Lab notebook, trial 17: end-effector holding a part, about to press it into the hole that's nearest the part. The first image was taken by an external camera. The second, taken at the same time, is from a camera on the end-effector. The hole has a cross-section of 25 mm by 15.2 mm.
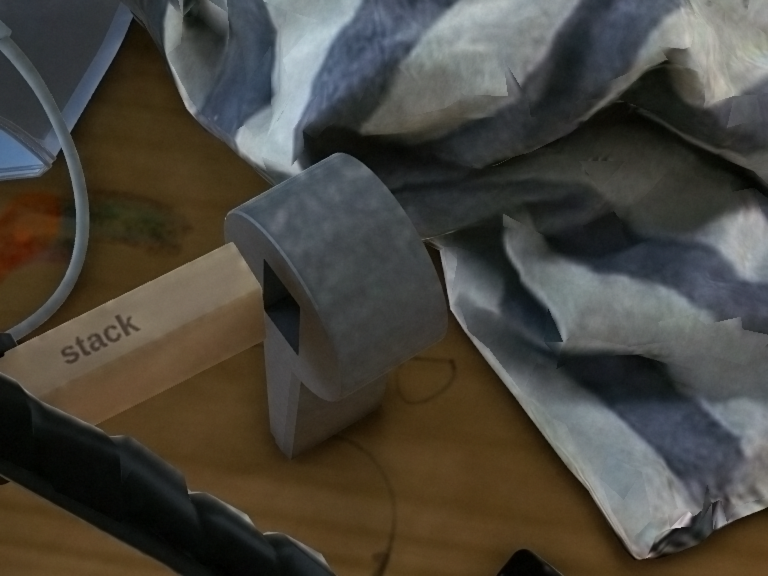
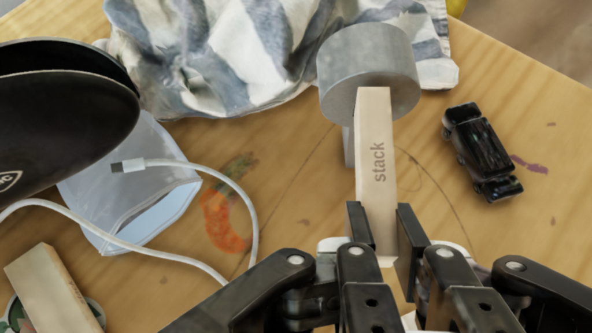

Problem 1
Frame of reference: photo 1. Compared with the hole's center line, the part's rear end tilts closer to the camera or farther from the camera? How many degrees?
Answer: 4° farther

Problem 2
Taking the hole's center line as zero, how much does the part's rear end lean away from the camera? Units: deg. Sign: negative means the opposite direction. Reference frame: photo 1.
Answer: 4

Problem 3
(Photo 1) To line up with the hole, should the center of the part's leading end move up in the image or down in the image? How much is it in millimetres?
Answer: 6.9 mm down

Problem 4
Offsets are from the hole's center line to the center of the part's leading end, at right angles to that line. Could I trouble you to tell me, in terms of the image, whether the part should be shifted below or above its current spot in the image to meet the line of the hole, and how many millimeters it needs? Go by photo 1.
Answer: Below, 6.9 mm

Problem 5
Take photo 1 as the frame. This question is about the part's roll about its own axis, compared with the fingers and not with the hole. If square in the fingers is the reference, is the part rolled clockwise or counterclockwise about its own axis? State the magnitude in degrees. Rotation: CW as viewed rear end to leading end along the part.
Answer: 2° counterclockwise

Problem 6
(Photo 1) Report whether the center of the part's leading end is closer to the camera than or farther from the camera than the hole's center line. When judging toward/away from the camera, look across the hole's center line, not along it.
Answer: Closer

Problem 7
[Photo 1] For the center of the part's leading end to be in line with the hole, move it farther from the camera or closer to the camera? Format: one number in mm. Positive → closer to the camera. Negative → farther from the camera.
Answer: -10.0

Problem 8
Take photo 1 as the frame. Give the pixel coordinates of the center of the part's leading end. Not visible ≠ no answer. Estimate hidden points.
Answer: (250, 290)

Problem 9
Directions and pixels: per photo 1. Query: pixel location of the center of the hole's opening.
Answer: (281, 308)

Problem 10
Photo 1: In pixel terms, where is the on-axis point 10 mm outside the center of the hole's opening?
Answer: (244, 328)

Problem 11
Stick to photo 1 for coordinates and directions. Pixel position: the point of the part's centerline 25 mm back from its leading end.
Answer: (151, 339)

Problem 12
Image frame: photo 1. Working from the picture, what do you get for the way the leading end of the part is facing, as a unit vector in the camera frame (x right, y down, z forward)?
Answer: [0.87, -0.44, 0.24]

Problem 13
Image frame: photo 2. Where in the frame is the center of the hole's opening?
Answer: (369, 102)

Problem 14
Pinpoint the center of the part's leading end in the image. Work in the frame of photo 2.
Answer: (370, 100)

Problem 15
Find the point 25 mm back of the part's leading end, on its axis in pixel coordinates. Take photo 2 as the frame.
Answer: (372, 148)

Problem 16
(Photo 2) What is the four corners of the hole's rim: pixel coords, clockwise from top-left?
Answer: (357, 88), (389, 87), (380, 115), (352, 116)

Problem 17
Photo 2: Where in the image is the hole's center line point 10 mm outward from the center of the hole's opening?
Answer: (372, 119)

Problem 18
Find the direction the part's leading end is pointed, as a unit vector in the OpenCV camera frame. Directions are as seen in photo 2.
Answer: [0.03, -0.92, 0.39]

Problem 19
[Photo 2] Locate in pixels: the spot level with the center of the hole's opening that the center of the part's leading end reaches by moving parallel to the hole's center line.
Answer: (369, 88)

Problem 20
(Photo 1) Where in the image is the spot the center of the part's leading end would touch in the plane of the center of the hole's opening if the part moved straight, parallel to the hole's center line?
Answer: (276, 275)

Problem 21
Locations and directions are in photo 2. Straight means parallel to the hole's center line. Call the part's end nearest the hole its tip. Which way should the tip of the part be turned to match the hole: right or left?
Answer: Left

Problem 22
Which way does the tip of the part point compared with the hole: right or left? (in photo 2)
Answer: Right
